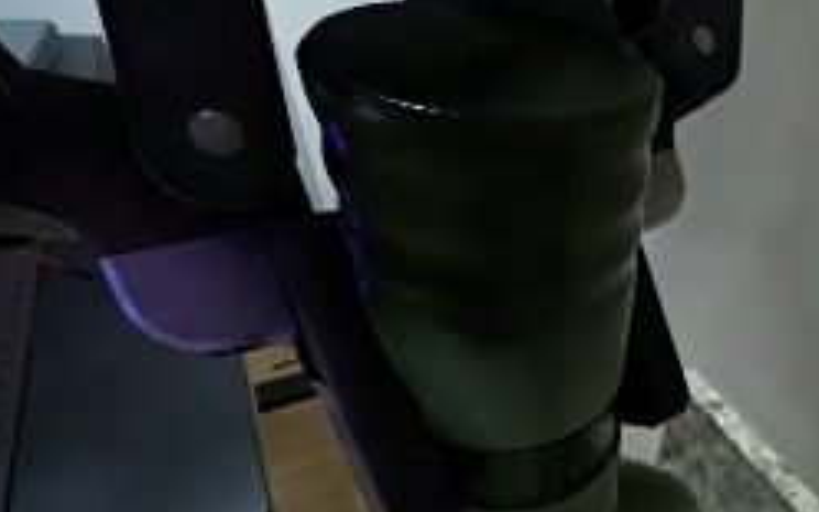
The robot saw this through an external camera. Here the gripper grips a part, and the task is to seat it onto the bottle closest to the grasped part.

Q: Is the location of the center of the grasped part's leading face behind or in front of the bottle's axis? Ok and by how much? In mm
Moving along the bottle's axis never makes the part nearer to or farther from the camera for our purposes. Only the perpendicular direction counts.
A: 1.6 mm behind
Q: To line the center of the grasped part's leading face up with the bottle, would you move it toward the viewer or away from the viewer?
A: toward
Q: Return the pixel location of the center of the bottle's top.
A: x=515, y=369
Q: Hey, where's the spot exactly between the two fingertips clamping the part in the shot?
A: x=542, y=465
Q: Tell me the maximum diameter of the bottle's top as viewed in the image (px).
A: 215
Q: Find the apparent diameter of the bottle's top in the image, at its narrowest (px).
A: 146
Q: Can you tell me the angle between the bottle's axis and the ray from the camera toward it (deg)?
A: 45.5
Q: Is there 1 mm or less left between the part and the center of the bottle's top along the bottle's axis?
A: yes
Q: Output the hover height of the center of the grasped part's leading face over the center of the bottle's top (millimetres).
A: 0.7
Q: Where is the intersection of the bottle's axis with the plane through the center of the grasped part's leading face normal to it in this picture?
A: x=515, y=365
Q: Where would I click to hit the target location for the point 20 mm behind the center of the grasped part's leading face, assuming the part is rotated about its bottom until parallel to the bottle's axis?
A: x=501, y=224
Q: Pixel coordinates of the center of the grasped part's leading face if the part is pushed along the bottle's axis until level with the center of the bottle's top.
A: x=508, y=361
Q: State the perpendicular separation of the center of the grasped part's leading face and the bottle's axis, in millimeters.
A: 1.8
